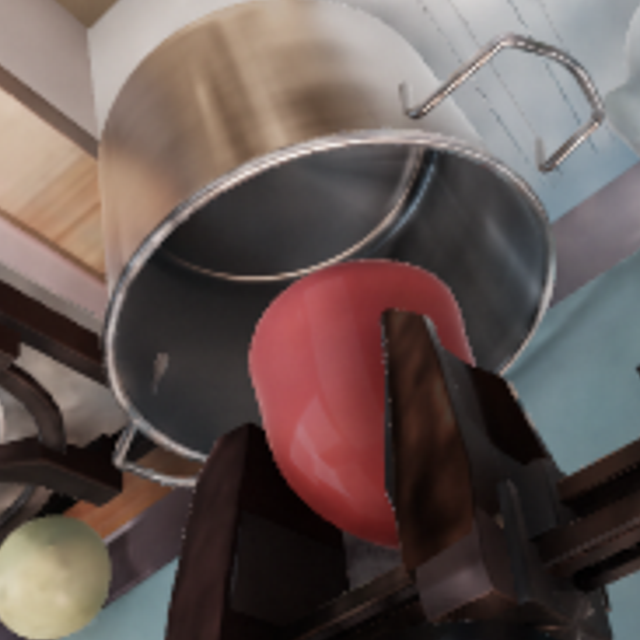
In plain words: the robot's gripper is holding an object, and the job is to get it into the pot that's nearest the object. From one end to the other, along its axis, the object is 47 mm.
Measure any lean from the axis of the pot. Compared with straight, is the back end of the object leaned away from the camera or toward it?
Away from the camera
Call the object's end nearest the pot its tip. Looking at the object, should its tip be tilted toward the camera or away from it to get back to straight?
away
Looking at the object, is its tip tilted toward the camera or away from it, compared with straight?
toward
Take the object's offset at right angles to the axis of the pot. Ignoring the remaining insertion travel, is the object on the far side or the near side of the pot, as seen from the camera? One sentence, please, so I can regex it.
It is on the near side.
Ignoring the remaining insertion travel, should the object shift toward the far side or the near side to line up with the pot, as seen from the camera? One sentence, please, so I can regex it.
It should shift toward the far side.
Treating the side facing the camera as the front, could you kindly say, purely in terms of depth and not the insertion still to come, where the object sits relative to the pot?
In front of it
